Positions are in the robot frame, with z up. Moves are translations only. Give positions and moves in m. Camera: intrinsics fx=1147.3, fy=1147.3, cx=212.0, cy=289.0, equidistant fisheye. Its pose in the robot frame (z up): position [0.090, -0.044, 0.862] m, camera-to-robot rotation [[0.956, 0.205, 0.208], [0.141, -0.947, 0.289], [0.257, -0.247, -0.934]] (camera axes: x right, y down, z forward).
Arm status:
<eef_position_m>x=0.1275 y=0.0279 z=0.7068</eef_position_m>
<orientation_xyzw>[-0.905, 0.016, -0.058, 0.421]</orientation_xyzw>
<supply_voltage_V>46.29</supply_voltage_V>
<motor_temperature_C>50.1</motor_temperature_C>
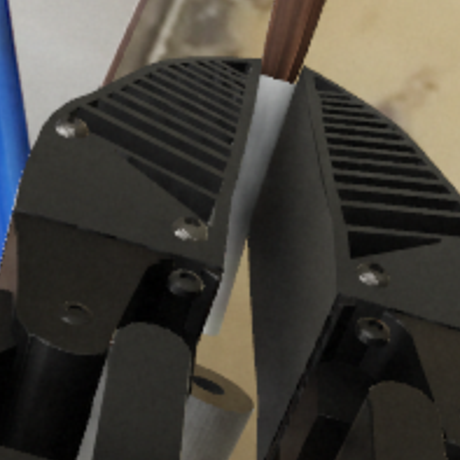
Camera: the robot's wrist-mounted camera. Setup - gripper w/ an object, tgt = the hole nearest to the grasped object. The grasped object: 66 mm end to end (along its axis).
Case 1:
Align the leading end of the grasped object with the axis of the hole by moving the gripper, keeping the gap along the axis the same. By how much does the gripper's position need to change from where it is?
x=0.0051 y=0.0007 z=-0.0027
